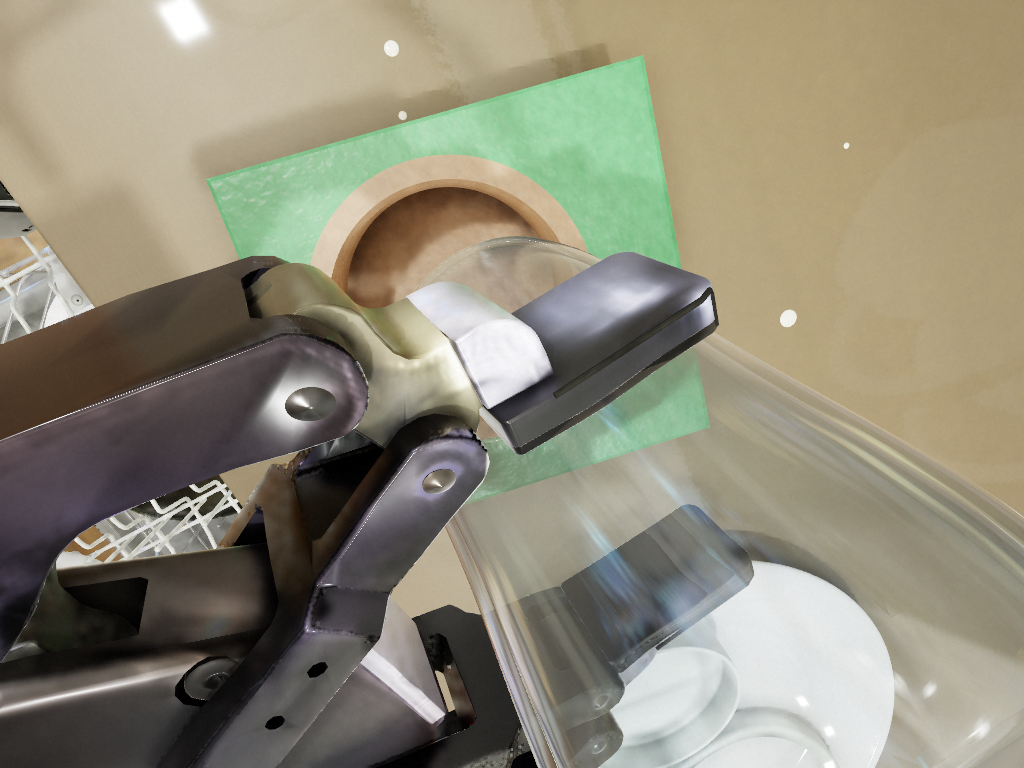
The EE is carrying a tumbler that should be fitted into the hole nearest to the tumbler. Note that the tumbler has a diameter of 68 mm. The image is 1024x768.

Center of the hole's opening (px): (456, 309)
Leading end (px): (504, 348)
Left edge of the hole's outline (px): (329, 311)
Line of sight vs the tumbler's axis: 34.5 degrees
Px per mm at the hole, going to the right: 3.5
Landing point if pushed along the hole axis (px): (499, 339)
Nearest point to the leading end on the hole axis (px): (457, 316)

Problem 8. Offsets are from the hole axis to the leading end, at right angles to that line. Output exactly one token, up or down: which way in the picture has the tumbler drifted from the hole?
down

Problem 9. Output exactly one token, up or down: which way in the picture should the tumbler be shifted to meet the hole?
up

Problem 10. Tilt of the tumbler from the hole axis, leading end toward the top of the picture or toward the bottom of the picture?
Up

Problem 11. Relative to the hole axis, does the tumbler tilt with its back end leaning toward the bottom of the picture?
Yes
